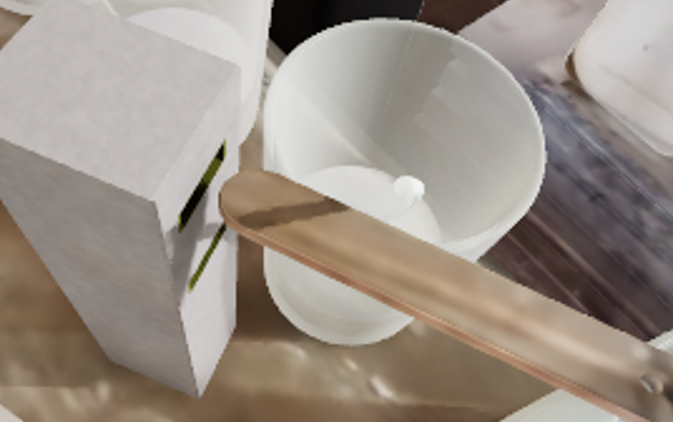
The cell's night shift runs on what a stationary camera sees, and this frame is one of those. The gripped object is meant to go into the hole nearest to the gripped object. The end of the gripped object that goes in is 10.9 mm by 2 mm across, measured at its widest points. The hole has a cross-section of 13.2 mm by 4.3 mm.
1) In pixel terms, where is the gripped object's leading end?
(223, 185)

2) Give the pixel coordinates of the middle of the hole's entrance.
(203, 185)

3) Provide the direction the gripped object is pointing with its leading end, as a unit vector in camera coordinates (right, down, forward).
[-0.89, -0.43, 0.14]

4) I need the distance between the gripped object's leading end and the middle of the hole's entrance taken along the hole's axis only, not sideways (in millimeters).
3.3

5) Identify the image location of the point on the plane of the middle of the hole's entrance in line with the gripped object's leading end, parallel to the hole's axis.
(201, 176)

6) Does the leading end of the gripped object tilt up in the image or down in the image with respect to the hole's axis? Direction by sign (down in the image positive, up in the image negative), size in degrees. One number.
-3

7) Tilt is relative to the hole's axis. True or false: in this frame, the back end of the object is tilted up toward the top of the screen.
False

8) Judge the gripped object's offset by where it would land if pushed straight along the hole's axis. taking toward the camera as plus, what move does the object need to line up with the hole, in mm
-2.3 mm

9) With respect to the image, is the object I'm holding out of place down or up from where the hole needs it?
up

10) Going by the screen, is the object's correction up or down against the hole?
The correction is down on the screen.

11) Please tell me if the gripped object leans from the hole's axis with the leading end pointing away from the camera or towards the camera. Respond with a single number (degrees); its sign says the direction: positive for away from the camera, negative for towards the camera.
5

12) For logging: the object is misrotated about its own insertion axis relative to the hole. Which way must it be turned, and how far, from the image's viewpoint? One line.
counterclockwise 8 degrees

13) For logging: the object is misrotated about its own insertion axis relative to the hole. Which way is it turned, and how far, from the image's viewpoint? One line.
clockwise 8 degrees

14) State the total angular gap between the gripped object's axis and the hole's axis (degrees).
6
